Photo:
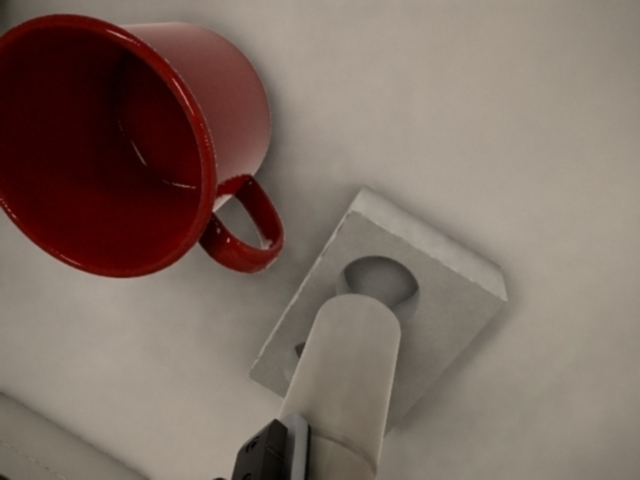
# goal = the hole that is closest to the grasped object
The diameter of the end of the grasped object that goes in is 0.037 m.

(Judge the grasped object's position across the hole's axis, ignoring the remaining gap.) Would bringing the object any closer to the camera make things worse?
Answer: No

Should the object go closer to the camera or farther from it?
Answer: Closer

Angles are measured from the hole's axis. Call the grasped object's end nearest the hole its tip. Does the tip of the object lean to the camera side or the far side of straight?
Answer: It leans to the camera side, by 10°.

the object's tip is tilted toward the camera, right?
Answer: yes

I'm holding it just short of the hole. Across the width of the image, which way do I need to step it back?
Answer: To the right.

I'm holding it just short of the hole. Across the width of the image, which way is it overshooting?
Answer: To the left.

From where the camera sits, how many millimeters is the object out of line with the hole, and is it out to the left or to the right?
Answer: 4.2 mm, to the left
